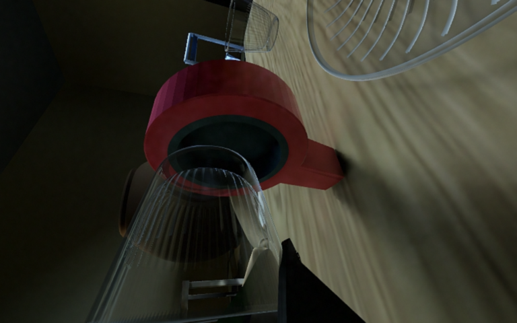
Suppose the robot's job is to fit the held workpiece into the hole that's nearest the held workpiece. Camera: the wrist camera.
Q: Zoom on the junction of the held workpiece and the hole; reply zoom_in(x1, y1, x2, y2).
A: zoom_in(30, 23, 330, 323)
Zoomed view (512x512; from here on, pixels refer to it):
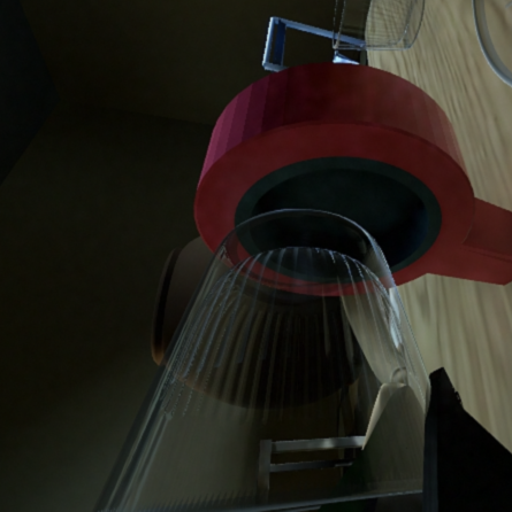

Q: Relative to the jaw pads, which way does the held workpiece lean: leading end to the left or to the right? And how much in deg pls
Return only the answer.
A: 9 degrees right

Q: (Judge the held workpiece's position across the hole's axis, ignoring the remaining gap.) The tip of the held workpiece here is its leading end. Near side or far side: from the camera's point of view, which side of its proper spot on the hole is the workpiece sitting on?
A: Far side

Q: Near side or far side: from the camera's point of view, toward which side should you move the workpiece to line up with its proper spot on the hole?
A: Near side

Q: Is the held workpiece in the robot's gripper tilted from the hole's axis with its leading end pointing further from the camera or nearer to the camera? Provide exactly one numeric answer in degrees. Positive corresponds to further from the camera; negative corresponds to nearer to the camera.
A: -1

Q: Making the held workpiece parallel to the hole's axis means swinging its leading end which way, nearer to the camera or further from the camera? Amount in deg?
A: 1 degree further

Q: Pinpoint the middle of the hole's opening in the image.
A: (341, 233)

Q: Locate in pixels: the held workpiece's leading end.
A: (303, 254)

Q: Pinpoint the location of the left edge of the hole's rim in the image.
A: (250, 232)

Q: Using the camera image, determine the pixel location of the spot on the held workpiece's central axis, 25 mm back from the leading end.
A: (301, 316)

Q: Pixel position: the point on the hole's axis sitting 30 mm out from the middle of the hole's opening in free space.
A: (344, 304)

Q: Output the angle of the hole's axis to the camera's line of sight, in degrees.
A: 53

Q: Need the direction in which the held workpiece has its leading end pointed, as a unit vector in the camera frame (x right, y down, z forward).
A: [-0.10, -0.81, 0.57]

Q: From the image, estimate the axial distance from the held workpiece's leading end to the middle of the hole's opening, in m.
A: 0.0061

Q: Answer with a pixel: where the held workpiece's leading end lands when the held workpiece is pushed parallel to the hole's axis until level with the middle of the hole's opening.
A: (303, 240)
